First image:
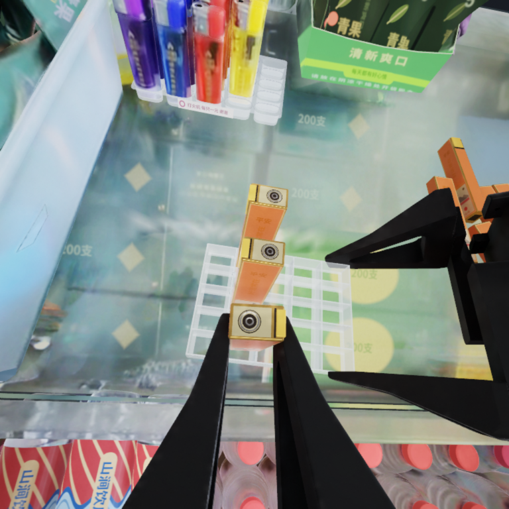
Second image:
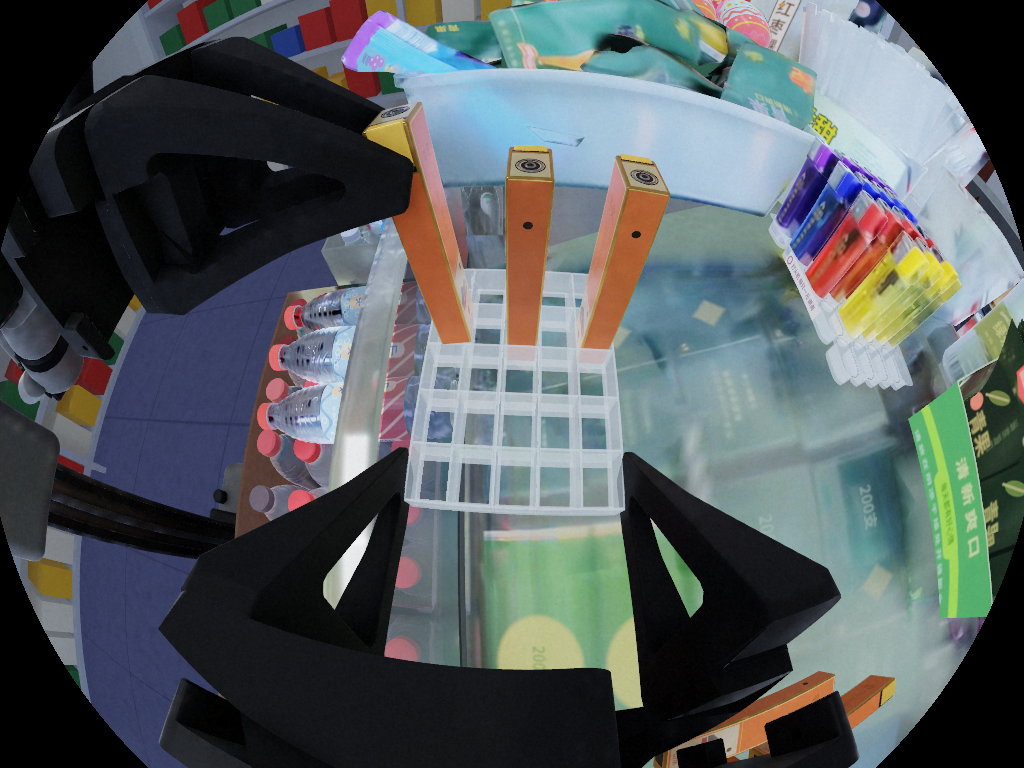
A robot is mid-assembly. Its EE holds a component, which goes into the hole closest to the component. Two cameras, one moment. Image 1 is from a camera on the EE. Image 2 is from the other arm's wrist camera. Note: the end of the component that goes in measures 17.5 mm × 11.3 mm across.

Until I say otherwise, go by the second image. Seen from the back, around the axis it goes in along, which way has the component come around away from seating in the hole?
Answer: Counterclockwise
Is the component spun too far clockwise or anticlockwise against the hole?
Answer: anticlockwise
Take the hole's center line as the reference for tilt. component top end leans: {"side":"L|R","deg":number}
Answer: {"side":"L","deg":4}
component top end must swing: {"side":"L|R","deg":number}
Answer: {"side":"R","deg":4}
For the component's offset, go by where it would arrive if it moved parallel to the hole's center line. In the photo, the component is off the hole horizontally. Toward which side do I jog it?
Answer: The left side
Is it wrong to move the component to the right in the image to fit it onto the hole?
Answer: Yes
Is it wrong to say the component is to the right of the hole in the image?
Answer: No
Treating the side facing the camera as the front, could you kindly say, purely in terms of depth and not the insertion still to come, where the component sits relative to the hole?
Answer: In front of it
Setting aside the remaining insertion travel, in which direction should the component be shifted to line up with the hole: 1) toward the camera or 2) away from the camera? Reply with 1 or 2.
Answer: 2
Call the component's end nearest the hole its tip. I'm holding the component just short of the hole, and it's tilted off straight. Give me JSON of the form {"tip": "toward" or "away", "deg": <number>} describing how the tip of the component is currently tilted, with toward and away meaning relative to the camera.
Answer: {"tip": "toward", "deg": 5}
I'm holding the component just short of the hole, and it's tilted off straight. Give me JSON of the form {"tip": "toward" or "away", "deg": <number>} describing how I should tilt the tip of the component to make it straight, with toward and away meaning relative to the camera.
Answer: {"tip": "away", "deg": 5}
